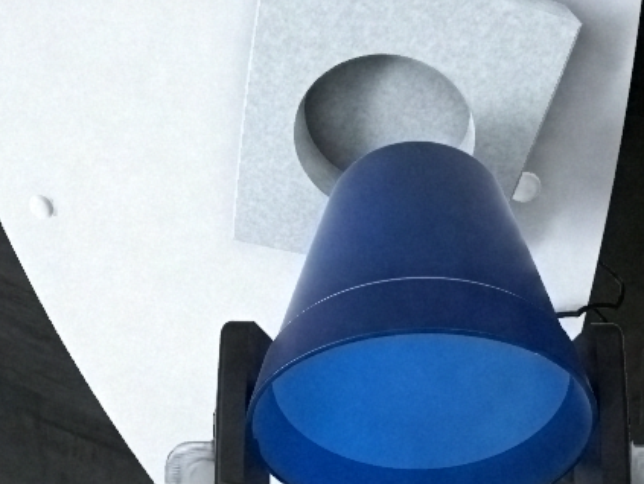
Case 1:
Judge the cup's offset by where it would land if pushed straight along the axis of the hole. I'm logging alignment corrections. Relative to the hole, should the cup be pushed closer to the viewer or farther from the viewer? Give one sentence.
It should be pushed closer to the viewer.
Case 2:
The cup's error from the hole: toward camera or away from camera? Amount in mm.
Away from camera, 14 mm.
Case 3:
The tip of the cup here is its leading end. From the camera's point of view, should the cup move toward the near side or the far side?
Toward the near side.
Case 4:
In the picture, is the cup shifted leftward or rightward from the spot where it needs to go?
It's shifted rightward.
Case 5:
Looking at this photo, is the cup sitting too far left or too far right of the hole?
It's sitting too far right.
